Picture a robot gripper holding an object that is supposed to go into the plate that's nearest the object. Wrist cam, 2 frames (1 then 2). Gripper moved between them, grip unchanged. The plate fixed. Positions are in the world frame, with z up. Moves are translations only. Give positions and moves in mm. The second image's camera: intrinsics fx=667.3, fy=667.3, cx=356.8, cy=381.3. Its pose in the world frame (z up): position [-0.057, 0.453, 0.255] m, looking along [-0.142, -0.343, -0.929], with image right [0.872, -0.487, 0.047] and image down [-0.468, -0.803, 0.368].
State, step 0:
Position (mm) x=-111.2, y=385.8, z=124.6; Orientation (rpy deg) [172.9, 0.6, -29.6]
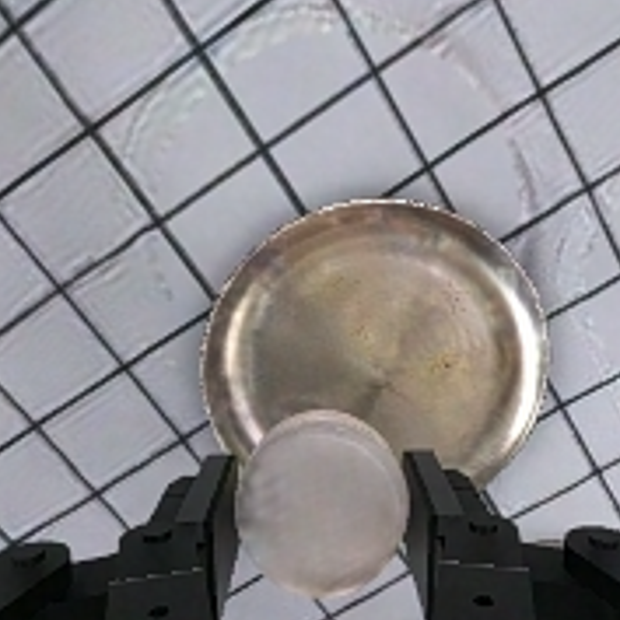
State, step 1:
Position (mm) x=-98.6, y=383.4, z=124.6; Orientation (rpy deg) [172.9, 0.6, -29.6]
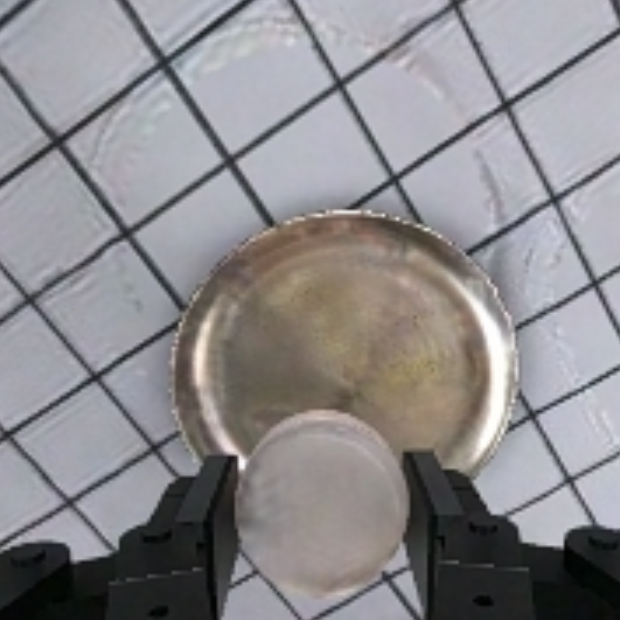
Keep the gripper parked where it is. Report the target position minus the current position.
x=0.0, y=0.0, z=0.0
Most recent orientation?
[172.9, 0.6, -29.6]
